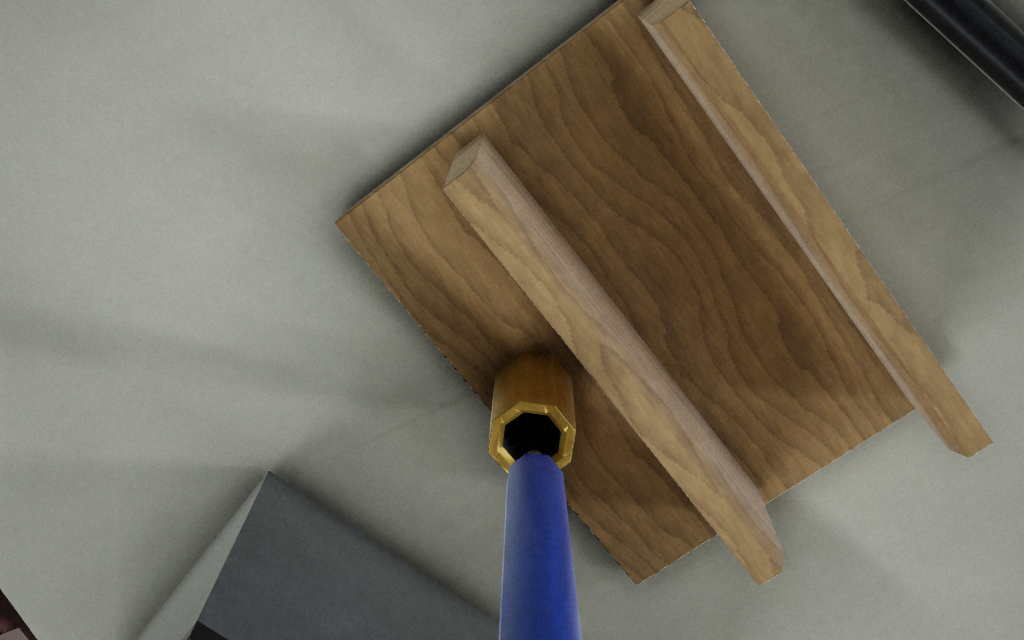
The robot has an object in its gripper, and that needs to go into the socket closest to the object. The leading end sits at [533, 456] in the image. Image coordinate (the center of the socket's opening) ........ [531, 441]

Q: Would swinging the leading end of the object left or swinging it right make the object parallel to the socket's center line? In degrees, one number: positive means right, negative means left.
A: 0
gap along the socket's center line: 4 mm

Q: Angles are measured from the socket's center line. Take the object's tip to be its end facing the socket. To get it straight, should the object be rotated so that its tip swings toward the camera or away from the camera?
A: Toward the camera
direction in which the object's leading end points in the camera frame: [0.01, -0.16, 0.99]
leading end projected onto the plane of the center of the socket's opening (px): [533, 447]
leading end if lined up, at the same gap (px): [531, 450]
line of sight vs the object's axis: 17°

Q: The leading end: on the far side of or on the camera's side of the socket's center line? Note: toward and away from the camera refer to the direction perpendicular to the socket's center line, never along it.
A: far side

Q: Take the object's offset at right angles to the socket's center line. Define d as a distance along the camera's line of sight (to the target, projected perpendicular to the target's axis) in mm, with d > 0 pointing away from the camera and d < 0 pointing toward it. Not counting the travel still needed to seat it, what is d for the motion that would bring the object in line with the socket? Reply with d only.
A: -1
